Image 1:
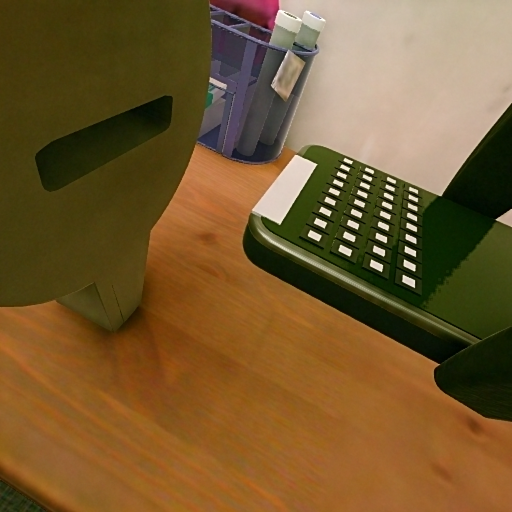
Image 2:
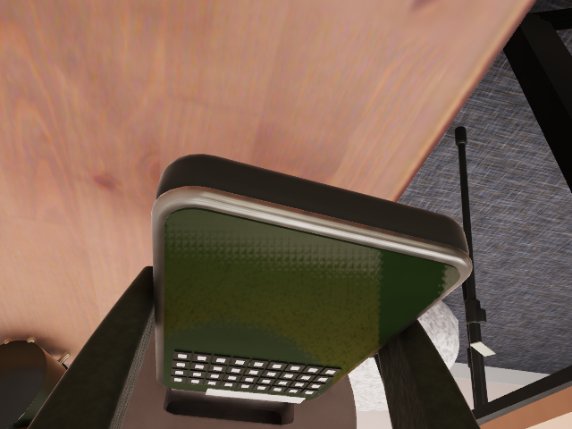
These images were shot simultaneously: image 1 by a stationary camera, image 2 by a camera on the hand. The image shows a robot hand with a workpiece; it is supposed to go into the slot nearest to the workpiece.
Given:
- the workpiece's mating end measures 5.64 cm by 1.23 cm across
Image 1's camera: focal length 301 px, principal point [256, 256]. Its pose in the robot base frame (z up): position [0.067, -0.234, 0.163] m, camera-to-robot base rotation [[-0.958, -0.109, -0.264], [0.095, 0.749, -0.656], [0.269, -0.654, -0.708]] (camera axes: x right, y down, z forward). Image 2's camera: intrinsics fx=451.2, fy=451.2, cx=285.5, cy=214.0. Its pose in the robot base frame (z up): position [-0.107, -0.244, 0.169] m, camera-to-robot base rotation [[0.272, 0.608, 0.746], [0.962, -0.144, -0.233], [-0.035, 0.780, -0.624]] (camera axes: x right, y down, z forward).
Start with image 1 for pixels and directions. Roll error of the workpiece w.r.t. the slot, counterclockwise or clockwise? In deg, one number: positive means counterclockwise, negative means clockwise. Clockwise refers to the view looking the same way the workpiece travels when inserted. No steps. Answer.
1

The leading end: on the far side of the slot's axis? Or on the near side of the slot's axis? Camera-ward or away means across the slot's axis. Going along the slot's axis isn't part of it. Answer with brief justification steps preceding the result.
Image 1: leading end at [274, 186], slot at [120, 135]
Image 2: leading end at [240, 381], slot at [230, 403]
Let g be the gap along the axis, d the offset away from image 1's camera, and s the offset downward in image 1
s ≈ -6.1 mm
In image 1 it looks 40.3 mm out along the axis: 0.83 g + 0.56 d + 0.02 s = 40.3
In image 2 it looks 0.4 mm across the axis (right is positive): -0.95 d + 0.31 s = 0.4
Solving: g = 50.3 mm, d = -2.4 mm
Answer: Near side

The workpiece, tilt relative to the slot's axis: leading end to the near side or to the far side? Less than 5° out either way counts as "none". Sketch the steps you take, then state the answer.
If it were straight, the workpiece would be seen about 83° from end-on
It's seen about 82° from end-on
Its tail end leans 83 - 82 = 1° to the near side, so its leading end points to the far side
Answer: none

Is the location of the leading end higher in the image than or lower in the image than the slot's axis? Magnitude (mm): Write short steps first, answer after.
Leading end at [274, 186], slot at [120, 135]
Gap along the axis ≈ 50.3 mm
Pushed straight in, it lands at [122, 113]
Its miss has a component of 20.7 px toward the top of the picture
Scale that way ≈ 3.39 px/mm
Offset = 20.7 / 3.39 = 6.1 mm
Answer: 6.1 mm higher

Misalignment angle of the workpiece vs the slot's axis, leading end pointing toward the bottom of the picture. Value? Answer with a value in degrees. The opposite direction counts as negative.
0
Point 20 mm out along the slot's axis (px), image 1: [176, 163]
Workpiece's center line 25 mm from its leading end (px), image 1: [355, 223]
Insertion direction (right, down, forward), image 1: [-0.89, -0.44, 0.07]
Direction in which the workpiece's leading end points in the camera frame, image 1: [-0.89, -0.44, 0.09]
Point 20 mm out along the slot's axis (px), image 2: [236, 390]
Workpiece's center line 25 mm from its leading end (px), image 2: [252, 357]
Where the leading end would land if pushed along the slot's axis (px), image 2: [226, 418]

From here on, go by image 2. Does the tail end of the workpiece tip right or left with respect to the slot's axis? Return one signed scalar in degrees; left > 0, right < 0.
-1
